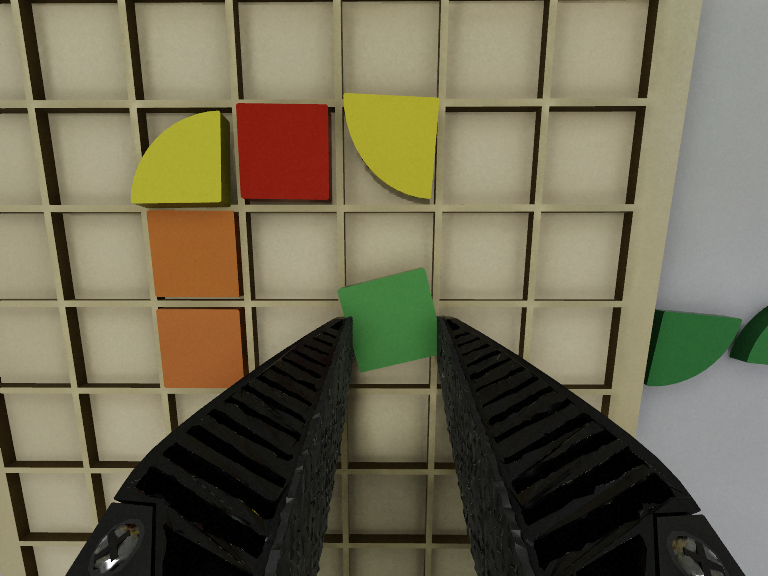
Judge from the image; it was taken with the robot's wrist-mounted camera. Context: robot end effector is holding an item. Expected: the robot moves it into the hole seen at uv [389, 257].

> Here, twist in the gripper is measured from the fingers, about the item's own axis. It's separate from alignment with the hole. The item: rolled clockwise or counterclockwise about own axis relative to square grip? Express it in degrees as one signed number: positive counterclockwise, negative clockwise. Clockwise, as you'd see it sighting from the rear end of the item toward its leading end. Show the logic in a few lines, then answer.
Across its leading end, its midline runs from (351, 327) to (432, 307)
Square in the fingers, that would run from (349, 317) to (433, 317)
So it's rolled about 14° counterclockwise
Answer: 14
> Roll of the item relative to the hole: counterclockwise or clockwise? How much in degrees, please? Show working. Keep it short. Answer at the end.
Across its leading end, its midline runs from (351, 327) to (432, 307)
Matched to the hole, that would run from (349, 317) to (433, 318)
So it's rolled about 15° counterclockwise
Answer: Counterclockwise, 15 degrees
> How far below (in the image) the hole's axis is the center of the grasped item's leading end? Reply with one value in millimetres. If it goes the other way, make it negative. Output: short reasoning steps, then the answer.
Leading end at (391, 317), hole at (389, 257)
Gap along the axis ≈ 2.3 mm
Pushed straight in, it lands at (391, 316)
Its miss has a component of 59.0 px toward the bottom of the picture
Scale that way ≈ 3.12 px/mm
Offset = 59.0 / 3.12 = 18.9 mm
Answer: 18.9
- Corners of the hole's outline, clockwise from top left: (343, 210), (435, 211), (433, 301), (344, 301)
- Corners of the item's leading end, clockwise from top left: (339, 287), (423, 266), (442, 347), (362, 366)
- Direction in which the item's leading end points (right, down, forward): [0.03, -0.14, 0.99]
